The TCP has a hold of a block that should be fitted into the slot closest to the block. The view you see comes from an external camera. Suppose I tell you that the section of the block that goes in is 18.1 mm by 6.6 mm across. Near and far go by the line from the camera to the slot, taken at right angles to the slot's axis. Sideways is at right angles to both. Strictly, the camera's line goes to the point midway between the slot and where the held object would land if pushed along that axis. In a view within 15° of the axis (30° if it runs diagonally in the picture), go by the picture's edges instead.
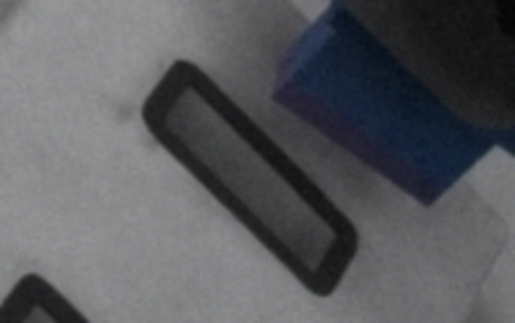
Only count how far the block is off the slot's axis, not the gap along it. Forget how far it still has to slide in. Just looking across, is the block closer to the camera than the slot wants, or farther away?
farther away
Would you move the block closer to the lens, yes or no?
Yes
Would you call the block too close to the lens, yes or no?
No
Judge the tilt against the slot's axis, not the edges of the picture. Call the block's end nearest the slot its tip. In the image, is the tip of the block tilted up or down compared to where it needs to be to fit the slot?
down
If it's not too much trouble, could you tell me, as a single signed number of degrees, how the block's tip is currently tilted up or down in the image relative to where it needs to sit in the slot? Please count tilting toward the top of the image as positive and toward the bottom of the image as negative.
-6°
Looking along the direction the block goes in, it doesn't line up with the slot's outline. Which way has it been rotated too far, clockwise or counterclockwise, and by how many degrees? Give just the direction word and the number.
counterclockwise 12
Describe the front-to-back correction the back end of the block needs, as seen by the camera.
Leaning toward the camera
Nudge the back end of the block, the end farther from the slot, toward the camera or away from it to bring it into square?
Toward the camera
